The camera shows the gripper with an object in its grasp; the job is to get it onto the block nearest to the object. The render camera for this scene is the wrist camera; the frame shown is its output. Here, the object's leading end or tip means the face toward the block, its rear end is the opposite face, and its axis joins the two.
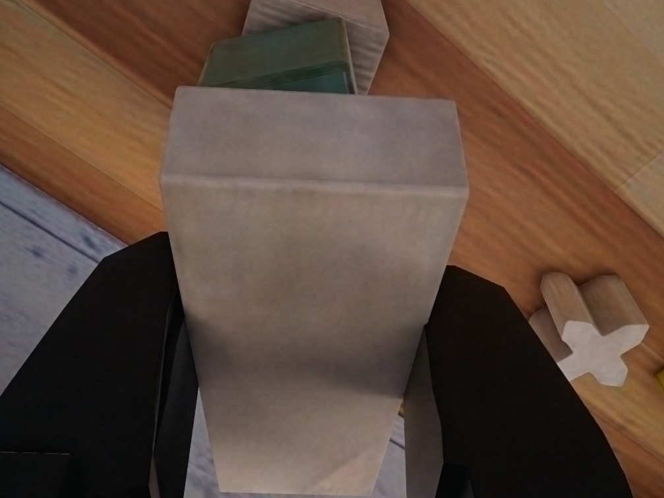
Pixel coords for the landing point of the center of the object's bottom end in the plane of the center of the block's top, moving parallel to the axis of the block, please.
(307, 199)
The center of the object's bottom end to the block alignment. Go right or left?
Left
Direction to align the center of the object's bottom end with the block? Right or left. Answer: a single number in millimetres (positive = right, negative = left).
-4.2
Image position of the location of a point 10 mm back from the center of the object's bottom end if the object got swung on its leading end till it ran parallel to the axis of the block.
(303, 356)
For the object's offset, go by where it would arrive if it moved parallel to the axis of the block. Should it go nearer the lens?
Yes
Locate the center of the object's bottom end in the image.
(304, 312)
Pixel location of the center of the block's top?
(287, 151)
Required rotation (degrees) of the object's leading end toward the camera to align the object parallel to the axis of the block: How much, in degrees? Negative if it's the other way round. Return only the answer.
-19
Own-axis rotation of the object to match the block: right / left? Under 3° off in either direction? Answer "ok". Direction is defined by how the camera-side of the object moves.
Left
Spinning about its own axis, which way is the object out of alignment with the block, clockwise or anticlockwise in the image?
It's out clockwise.
